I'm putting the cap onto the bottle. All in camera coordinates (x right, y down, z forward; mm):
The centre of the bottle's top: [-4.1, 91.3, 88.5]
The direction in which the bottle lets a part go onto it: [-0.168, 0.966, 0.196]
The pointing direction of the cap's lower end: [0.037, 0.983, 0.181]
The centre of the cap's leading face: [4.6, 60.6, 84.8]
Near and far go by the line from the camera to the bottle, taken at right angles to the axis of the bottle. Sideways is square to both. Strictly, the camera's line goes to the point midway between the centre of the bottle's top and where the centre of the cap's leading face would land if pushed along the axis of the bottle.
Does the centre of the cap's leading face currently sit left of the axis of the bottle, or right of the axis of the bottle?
right
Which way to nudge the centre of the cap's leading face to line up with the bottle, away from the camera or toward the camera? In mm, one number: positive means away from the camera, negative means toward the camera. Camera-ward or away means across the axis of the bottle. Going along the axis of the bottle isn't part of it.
-3.2
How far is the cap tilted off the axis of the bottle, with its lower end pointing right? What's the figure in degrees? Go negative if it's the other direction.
12
